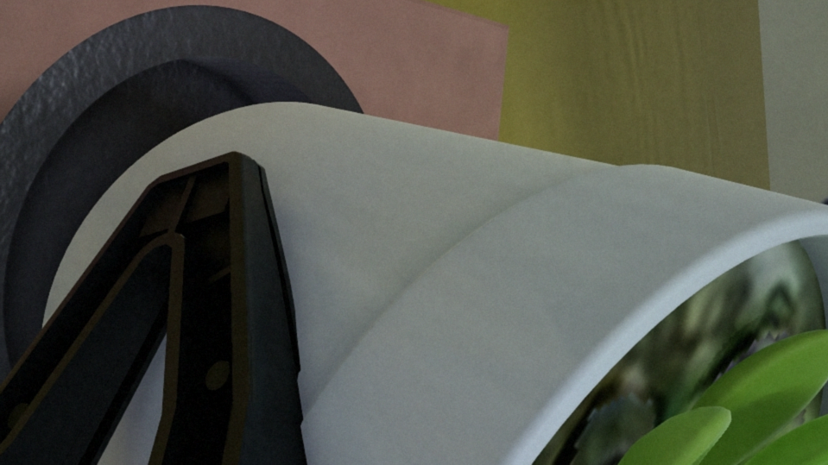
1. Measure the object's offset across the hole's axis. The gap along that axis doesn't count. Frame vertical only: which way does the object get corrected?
Toward the top
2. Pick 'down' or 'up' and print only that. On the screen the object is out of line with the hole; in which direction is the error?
down
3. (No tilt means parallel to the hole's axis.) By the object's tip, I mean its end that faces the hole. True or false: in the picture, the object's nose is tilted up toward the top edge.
True
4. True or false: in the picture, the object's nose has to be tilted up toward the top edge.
False
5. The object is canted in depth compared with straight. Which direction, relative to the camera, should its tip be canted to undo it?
Toward the camera
